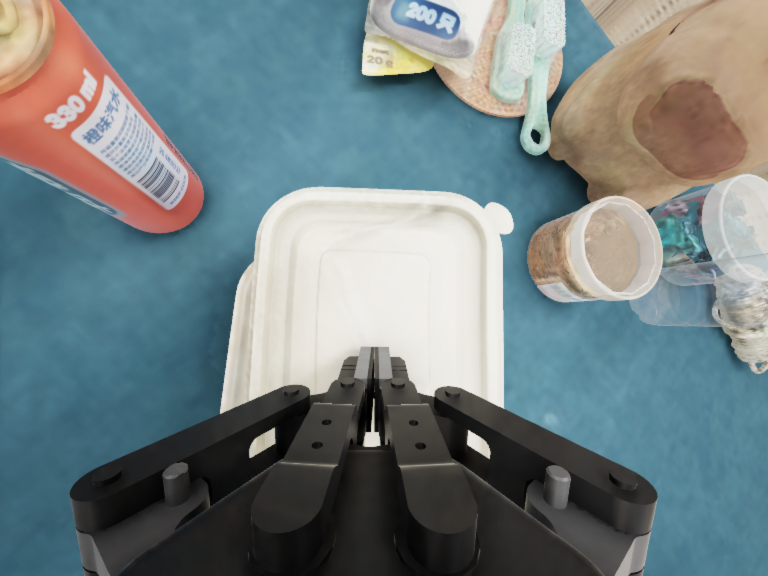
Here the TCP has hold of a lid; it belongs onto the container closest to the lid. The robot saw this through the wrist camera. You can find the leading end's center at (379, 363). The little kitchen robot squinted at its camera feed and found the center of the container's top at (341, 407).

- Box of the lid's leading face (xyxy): [235, 188, 511, 556]
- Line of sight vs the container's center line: 16°
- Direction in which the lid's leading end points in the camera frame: [-0.02, 0.10, 1.00]
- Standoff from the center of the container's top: 32.5 mm
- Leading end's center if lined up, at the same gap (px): (350, 424)
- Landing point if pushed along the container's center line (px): (366, 356)
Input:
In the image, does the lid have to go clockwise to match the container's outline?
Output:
Yes.
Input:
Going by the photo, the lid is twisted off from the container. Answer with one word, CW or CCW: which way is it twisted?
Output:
CCW
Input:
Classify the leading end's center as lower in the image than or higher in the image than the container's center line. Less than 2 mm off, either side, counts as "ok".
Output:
Higher
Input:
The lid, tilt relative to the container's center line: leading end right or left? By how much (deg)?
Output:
14° right
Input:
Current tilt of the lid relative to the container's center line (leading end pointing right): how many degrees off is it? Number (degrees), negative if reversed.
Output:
14
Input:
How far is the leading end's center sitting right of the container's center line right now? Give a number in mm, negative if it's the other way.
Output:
15.0
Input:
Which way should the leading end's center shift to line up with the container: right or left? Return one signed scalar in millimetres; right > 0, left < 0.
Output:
-15.0
